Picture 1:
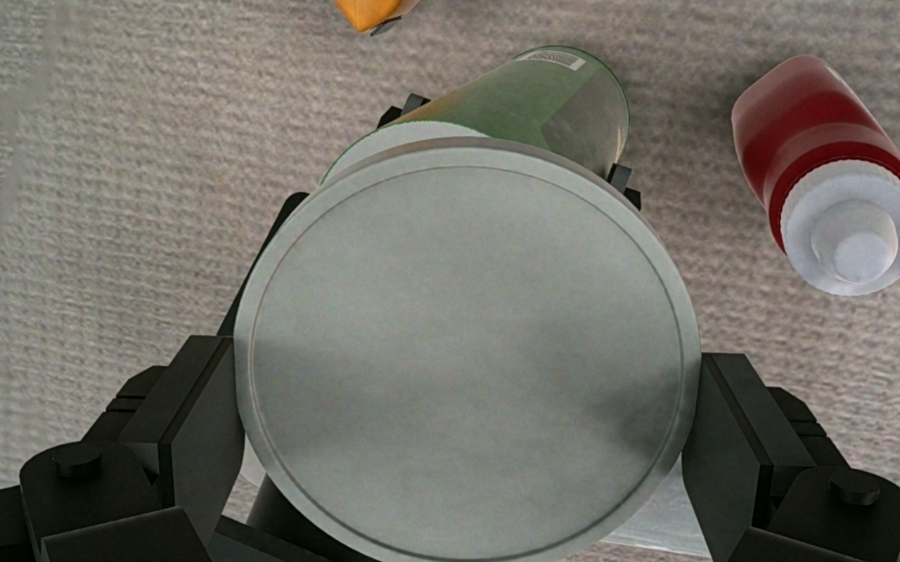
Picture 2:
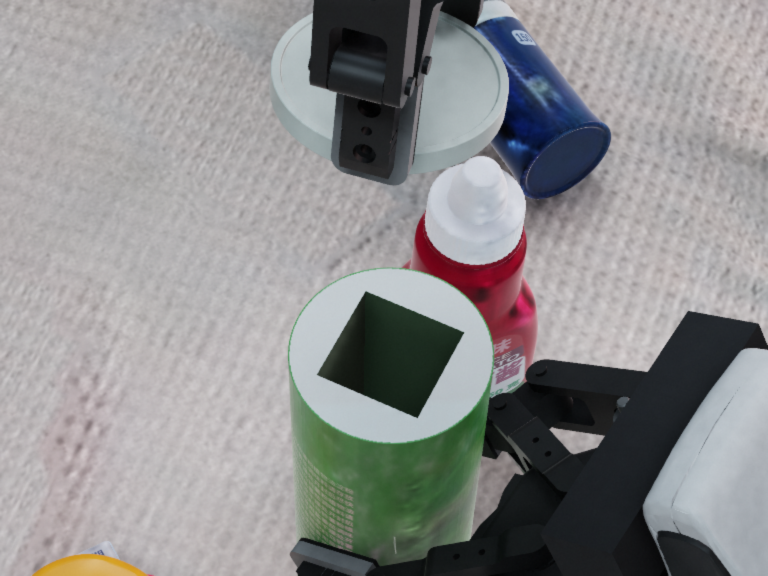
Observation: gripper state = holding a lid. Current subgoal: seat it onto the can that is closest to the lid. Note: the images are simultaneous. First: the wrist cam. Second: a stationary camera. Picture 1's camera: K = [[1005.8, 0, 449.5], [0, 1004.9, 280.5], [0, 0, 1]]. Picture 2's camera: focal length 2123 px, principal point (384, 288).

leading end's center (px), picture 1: (465, 357)
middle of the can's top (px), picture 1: (431, 251)
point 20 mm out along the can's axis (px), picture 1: (410, 276)
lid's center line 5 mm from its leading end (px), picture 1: (465, 370)
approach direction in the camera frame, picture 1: [0.24, -0.31, 0.92]
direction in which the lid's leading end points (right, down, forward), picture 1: [0.04, -0.33, 0.94]
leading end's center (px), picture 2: (387, 94)
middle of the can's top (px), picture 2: (391, 352)
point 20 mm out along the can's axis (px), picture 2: (393, 319)
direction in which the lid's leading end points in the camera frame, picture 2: [-0.09, 0.70, 0.71]
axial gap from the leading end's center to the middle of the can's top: 91.7 mm
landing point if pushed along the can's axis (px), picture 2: (379, 270)
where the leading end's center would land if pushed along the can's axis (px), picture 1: (551, 210)
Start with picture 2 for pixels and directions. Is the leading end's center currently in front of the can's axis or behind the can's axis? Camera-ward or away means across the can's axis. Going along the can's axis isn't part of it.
behind
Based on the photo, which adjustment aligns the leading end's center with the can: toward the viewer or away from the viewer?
toward
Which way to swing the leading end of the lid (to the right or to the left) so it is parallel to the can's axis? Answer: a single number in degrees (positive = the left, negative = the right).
-3
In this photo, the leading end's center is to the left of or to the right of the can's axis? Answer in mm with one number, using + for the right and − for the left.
-5.3
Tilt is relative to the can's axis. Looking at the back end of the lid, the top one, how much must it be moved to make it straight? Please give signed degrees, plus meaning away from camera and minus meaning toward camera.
-11°
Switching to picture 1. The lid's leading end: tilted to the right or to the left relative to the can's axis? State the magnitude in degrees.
left, 12°
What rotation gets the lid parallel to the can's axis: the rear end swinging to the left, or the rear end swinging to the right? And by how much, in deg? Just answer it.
left, 12°
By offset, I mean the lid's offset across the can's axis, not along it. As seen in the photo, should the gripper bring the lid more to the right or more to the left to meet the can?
It should bring it more to the left.
